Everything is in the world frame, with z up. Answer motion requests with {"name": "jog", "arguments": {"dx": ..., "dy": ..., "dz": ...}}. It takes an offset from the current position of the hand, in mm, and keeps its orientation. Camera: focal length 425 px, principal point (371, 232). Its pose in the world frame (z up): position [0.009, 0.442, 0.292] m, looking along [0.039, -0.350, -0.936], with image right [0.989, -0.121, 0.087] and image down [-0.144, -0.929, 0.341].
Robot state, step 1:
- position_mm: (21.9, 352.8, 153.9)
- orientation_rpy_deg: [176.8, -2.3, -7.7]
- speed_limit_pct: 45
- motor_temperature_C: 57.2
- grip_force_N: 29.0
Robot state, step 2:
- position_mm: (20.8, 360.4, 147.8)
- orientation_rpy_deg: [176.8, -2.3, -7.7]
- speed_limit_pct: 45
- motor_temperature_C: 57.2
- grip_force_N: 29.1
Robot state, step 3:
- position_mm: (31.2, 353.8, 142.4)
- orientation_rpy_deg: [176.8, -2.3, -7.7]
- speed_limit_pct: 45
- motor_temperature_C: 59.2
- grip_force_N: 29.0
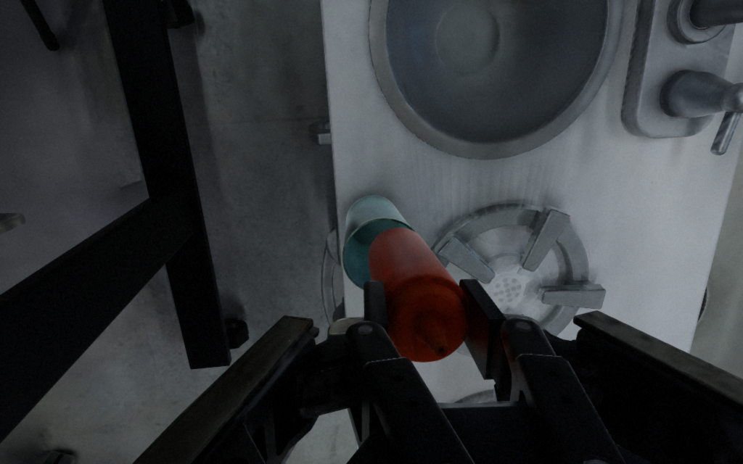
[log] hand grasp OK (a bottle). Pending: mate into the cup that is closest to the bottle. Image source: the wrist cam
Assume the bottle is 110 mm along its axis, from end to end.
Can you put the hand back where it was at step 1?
{"name": "jog", "arguments": {"dx": -9.3, "dy": -1.0, "dz": 11.5}}
